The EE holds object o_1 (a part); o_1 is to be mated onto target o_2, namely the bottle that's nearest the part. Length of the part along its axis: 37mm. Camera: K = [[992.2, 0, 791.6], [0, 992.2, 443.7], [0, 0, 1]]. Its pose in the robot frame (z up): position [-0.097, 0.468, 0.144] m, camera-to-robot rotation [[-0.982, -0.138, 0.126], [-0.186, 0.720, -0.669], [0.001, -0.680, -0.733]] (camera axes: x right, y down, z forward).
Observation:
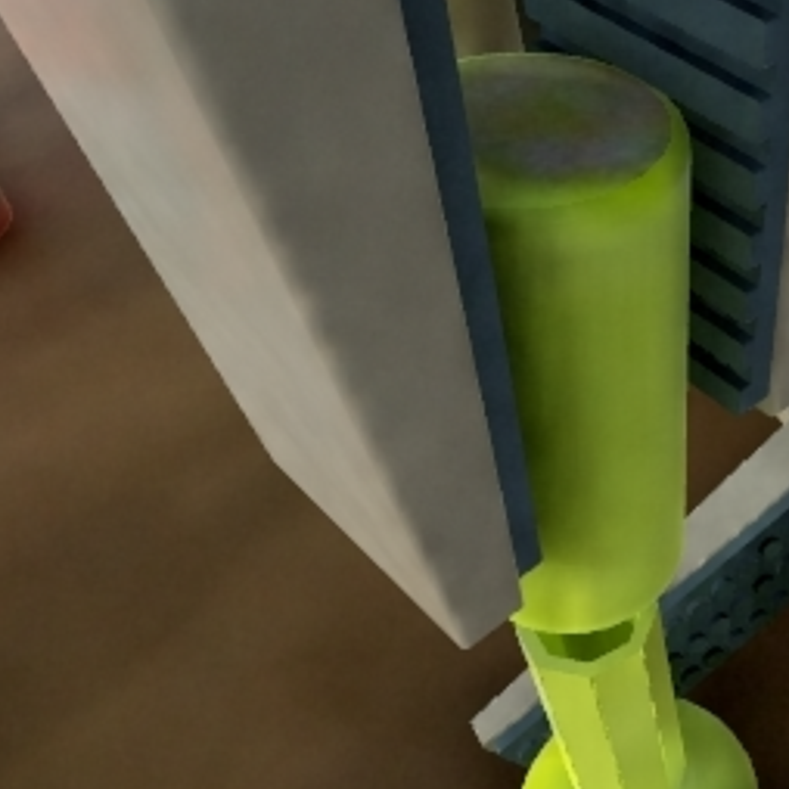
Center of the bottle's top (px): (587, 615)

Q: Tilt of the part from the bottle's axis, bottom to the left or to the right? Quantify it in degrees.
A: Left, 4 degrees

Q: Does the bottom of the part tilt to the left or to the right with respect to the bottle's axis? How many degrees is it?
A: Left, 4 degrees
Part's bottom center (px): (577, 547)

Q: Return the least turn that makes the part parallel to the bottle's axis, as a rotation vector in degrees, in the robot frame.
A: [-1, 5, 0]

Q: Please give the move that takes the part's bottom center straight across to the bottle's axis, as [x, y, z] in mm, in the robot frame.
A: [2.3, -2.5, 0.0]

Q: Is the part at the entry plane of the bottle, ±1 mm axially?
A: No
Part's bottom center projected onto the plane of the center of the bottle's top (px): (602, 643)

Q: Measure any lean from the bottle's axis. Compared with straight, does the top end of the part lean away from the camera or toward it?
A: toward

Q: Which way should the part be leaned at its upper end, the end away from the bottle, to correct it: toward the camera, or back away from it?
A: Back away from it

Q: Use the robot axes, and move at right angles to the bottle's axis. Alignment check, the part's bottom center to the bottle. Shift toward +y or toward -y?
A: -y
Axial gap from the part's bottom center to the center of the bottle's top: 14 mm

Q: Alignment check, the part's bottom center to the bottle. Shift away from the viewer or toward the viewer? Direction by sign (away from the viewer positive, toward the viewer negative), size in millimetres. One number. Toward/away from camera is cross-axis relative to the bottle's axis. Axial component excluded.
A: 3

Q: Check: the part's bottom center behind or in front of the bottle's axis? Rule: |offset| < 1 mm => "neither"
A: In front
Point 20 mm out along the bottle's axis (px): (548, 470)
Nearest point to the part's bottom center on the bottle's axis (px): (561, 518)
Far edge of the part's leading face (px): (557, 470)
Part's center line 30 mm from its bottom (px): (537, 230)
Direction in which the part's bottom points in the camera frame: [-0.08, 0.68, 0.73]
